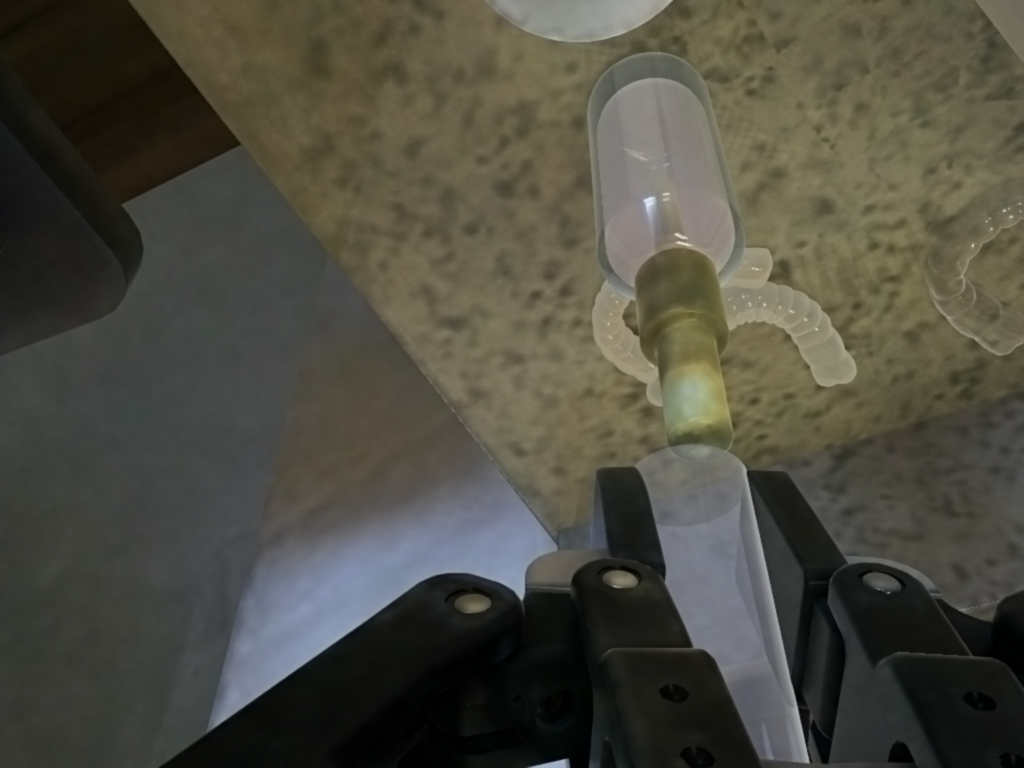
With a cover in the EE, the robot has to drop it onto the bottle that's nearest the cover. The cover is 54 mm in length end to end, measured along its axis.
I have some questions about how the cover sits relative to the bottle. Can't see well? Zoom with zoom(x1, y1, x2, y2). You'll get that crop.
zoom(500, 288, 980, 768)
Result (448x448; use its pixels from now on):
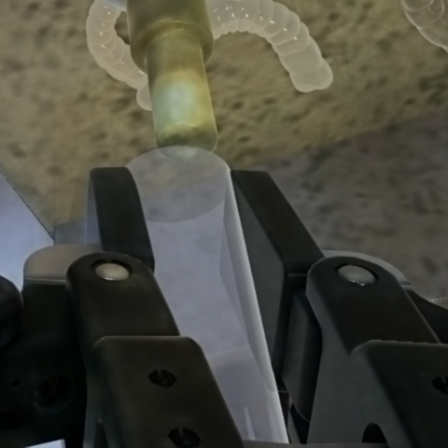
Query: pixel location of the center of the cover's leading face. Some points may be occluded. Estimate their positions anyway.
(173, 185)
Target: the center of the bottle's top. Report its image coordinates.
(187, 144)
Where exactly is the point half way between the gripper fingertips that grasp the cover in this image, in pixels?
(173, 219)
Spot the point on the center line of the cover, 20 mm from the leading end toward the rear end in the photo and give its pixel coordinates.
(187, 275)
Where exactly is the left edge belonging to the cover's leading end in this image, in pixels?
(114, 193)
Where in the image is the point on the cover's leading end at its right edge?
(232, 177)
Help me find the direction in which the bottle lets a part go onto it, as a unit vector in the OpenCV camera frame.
[0.03, -0.69, 0.73]
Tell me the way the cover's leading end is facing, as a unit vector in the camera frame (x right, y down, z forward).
[0.01, -0.67, 0.74]
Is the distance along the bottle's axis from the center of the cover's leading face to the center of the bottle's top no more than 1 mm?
no
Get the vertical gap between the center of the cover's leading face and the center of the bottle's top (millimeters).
14.7
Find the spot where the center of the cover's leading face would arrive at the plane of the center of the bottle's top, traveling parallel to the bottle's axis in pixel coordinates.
(165, 127)
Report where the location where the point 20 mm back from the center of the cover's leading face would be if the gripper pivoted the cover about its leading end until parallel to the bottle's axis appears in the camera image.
(185, 277)
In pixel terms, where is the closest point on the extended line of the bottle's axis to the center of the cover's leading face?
(196, 202)
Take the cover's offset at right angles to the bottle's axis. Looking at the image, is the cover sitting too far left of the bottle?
Yes
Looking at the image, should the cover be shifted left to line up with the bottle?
No
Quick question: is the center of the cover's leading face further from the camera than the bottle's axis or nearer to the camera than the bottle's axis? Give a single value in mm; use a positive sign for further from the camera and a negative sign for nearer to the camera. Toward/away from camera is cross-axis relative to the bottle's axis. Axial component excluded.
-5.6
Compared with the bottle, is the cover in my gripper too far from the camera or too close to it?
It's too close to the camera.
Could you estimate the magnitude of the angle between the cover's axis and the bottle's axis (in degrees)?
2
